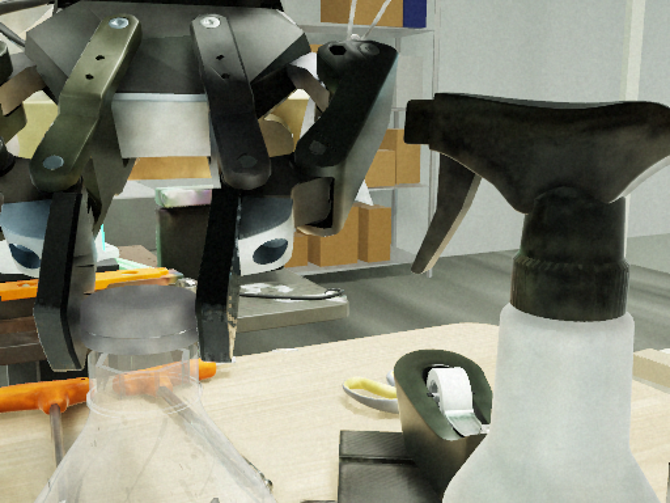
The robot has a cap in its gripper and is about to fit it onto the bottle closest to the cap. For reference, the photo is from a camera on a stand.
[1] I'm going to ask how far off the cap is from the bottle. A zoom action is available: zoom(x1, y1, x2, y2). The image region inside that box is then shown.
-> zoom(70, 230, 260, 420)
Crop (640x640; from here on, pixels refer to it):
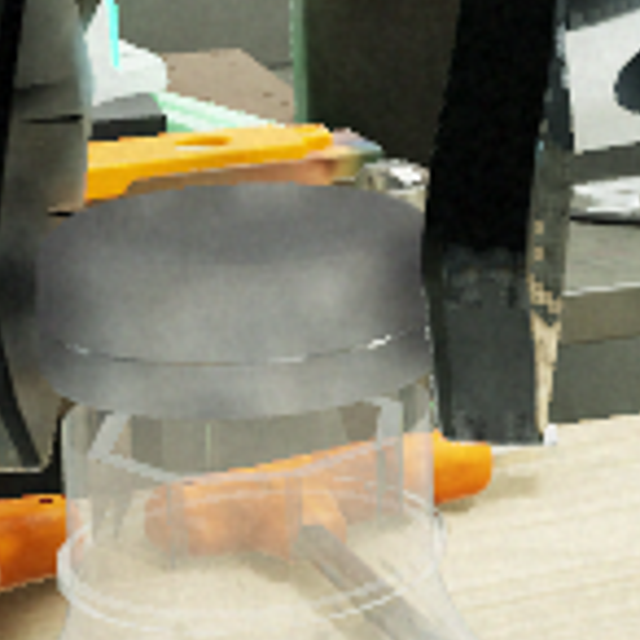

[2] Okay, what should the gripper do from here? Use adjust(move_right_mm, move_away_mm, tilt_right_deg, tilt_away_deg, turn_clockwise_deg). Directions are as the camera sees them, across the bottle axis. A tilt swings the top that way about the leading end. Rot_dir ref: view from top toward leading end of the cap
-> adjust(0.0, -1.5, -1, -1, 0)

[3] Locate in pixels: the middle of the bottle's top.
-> [249, 428]

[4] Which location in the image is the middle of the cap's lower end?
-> [246, 359]

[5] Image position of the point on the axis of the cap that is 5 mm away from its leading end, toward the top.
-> [244, 287]

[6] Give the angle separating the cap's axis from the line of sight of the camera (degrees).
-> 73.6

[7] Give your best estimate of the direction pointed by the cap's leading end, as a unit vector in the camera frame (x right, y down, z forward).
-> [-0.01, 0.98, 0.18]

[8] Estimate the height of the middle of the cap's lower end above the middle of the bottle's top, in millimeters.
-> 4.3

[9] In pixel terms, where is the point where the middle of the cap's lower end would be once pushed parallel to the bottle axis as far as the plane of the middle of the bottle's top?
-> [249, 421]

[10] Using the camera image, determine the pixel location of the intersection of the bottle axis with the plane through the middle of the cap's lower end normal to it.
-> [246, 366]

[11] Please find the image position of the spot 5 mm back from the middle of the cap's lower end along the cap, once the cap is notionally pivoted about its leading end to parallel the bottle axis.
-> [242, 287]
